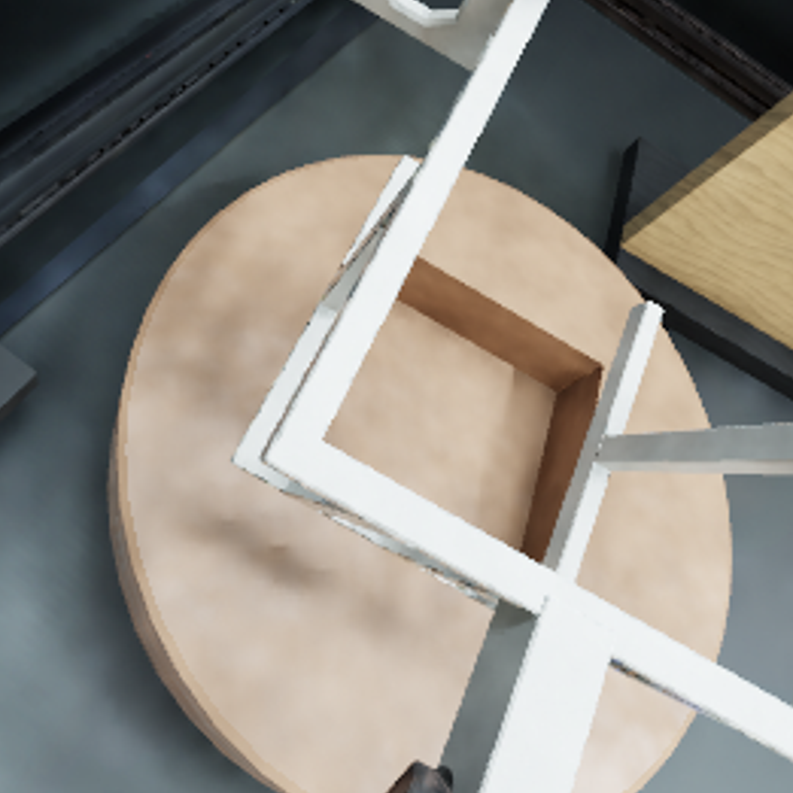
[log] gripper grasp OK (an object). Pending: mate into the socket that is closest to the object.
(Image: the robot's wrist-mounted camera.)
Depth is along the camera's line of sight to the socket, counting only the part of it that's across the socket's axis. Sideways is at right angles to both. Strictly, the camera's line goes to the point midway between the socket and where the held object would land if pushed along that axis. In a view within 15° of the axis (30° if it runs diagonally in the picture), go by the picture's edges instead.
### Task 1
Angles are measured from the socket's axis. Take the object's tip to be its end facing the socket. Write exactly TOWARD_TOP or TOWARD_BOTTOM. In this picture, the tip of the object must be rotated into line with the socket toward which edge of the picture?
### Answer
TOWARD_BOTTOM

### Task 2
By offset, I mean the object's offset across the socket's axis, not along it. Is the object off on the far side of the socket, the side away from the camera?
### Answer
No

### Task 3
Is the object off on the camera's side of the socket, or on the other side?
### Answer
the camera's side

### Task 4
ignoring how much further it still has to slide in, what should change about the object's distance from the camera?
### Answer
make it farther

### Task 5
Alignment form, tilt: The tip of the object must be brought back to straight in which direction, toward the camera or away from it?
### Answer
The tip must be brought back 13° toward the camera.
